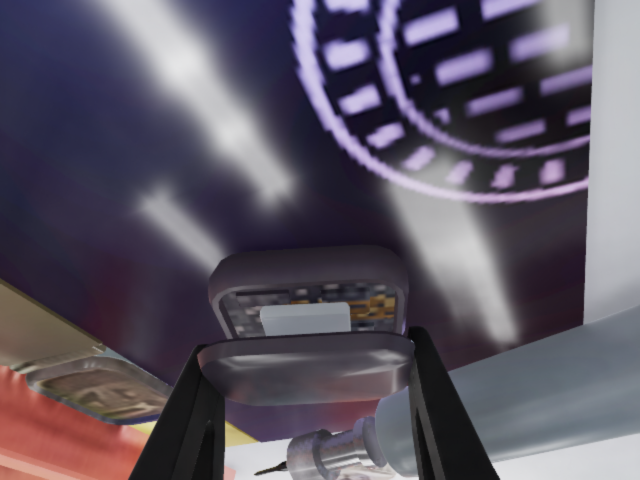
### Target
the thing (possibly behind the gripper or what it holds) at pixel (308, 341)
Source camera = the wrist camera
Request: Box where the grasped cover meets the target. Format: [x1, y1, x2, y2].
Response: [120, 160, 440, 480]
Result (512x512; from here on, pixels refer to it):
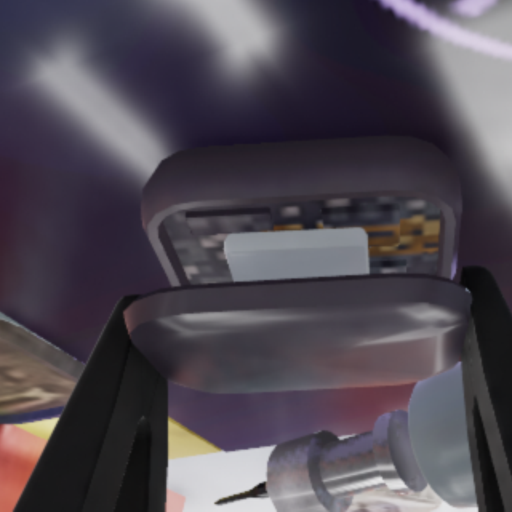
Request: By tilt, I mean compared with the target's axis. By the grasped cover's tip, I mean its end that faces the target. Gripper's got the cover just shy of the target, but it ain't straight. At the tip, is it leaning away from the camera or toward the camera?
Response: Toward
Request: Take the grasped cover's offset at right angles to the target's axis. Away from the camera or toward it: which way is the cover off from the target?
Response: toward
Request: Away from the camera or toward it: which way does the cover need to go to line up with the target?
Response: away
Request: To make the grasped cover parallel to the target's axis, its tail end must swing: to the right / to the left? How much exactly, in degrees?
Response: Left, 1°
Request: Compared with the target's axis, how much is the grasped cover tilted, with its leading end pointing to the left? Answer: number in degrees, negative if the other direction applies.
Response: +1
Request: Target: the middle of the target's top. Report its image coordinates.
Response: (302, 290)
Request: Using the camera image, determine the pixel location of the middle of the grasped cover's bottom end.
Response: (304, 327)
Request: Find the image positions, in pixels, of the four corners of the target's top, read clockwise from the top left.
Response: (220, 252), (369, 245), (372, 322), (245, 328)
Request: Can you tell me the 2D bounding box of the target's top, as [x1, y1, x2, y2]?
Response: [220, 245, 372, 328]
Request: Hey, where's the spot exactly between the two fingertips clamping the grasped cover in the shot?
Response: (304, 296)
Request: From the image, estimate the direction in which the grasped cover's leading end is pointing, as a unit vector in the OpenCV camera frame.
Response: [-0.03, -0.85, 0.53]
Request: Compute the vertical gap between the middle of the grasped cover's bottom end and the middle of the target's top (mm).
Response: 10 mm
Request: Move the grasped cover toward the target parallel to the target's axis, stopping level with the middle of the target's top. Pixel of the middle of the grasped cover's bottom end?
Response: (304, 261)
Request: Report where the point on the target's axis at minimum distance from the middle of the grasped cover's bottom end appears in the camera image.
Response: (302, 354)
